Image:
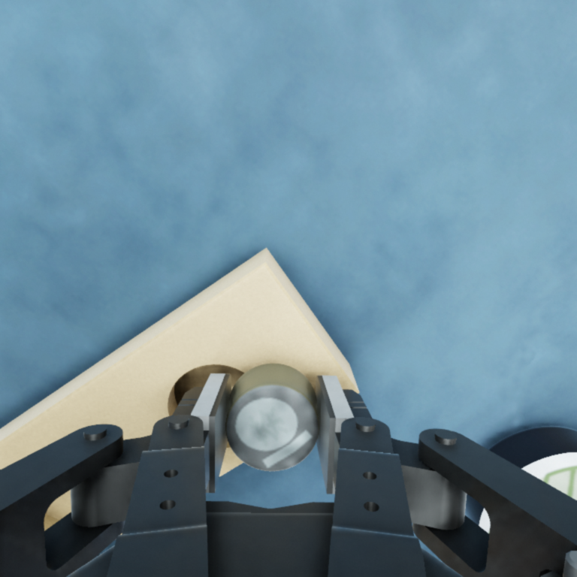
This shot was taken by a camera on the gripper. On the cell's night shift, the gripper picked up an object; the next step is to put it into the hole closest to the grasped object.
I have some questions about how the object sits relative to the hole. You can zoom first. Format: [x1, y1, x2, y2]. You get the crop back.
[140, 220, 470, 550]
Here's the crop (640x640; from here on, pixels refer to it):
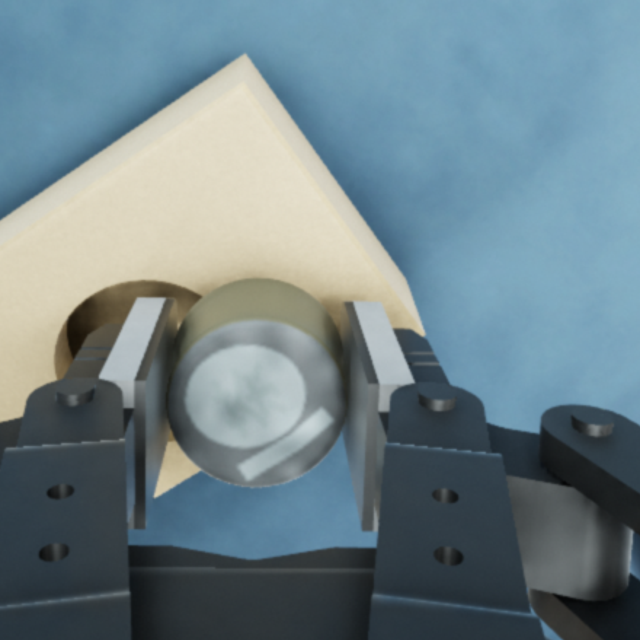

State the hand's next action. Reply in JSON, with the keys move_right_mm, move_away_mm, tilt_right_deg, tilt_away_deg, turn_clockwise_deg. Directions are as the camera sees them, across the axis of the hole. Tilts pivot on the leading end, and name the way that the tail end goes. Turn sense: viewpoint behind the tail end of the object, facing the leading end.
{"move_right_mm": -19.8, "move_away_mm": 6.4, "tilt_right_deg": 1, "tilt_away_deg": 8, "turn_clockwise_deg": 0}

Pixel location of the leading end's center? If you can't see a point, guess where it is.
(258, 359)

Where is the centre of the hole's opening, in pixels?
(148, 364)

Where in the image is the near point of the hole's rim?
(156, 280)

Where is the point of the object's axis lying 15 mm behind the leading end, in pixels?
(257, 397)

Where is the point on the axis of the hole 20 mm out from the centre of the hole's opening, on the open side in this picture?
(133, 432)

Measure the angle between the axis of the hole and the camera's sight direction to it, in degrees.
33°

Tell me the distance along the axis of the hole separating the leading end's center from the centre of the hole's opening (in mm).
5 mm

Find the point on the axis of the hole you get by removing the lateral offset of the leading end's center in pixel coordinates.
(145, 379)

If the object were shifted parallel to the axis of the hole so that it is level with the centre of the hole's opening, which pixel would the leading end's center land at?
(258, 344)
